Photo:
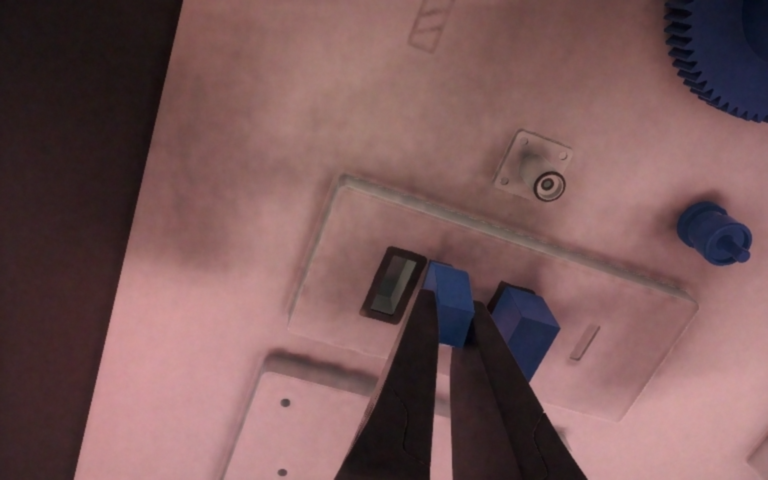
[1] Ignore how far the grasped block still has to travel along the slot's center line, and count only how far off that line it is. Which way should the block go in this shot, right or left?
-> It should go left.
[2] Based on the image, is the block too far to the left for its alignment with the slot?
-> No
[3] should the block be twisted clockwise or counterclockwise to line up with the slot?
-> clockwise
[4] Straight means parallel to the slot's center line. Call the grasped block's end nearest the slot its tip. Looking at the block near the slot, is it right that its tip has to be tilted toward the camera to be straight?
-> Yes
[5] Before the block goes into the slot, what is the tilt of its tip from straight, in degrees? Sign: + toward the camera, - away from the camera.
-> -11°
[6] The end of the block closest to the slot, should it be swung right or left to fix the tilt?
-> It should be swung right.
